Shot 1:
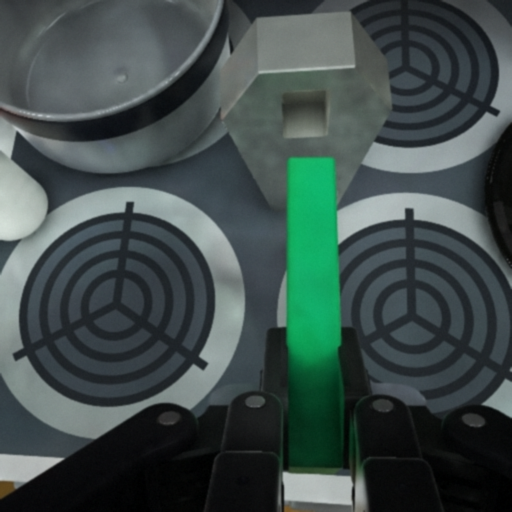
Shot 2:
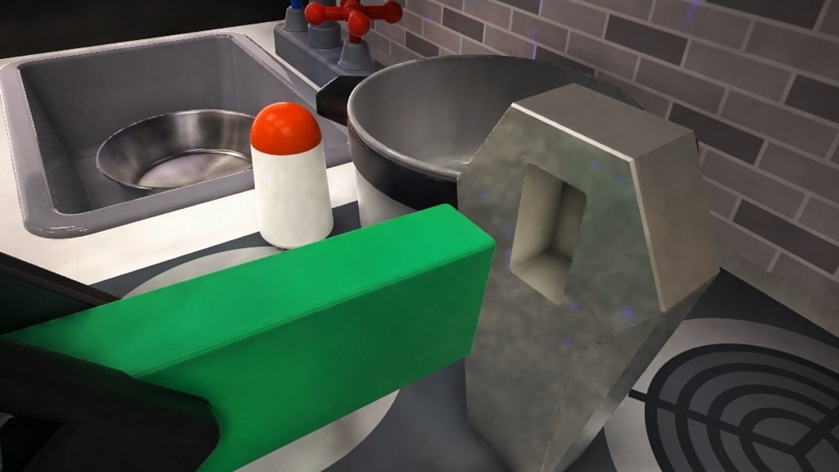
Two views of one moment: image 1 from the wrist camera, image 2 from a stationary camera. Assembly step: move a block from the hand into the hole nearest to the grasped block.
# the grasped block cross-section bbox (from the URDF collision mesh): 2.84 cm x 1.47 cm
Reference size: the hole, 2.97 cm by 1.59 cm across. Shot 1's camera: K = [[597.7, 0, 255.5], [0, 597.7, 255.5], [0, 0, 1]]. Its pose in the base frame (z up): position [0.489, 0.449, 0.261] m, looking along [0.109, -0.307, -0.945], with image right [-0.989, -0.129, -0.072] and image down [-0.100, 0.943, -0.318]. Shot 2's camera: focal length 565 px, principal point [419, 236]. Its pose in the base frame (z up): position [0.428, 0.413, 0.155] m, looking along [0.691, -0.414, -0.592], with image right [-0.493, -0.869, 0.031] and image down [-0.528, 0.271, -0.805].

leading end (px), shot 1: [309, 179]
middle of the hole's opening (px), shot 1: [305, 115]
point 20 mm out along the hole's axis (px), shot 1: [308, 168]
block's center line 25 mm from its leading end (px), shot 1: [310, 249]
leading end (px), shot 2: [461, 280]
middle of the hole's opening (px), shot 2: [544, 236]
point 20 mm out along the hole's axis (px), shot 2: [475, 271]
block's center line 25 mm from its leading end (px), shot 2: [348, 324]
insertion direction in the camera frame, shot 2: [0.78, -0.35, 0.51]
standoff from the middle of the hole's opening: 23.9 mm
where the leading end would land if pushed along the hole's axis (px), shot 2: [543, 237]
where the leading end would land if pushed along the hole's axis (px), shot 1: [305, 115]

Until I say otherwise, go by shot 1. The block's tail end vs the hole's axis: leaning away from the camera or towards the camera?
towards

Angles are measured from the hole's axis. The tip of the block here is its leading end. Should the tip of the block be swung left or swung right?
It should be swung left.

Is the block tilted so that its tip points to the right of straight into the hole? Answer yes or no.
yes

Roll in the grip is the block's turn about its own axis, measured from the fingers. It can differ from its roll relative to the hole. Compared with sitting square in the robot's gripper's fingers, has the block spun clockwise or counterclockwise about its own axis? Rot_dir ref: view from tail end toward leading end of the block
clockwise

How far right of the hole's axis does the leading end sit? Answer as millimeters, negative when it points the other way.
0.0

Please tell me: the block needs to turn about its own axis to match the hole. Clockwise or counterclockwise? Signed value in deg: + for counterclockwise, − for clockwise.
1
